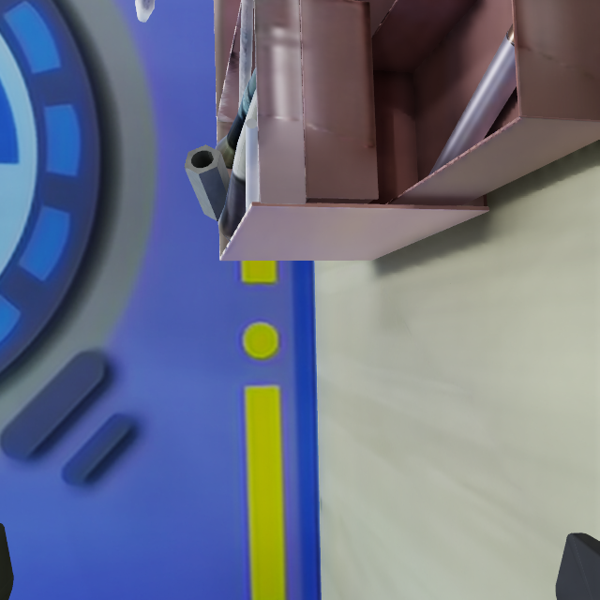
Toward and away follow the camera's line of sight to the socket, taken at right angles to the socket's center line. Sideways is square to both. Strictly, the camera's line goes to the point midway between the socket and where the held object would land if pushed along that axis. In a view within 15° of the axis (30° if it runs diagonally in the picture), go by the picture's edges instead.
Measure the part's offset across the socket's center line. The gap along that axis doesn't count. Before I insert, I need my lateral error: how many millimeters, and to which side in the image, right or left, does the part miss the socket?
3 mm, left

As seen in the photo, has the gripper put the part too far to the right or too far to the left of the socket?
It has put it too far to the left.

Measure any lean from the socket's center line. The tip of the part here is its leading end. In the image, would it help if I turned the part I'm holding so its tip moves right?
Yes

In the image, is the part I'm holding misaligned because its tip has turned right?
No

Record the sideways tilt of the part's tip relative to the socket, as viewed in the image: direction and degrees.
Left, 28°

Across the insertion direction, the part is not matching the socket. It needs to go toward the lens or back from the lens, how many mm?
Toward the lens, 2 mm.

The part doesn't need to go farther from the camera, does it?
No, it doesn't.
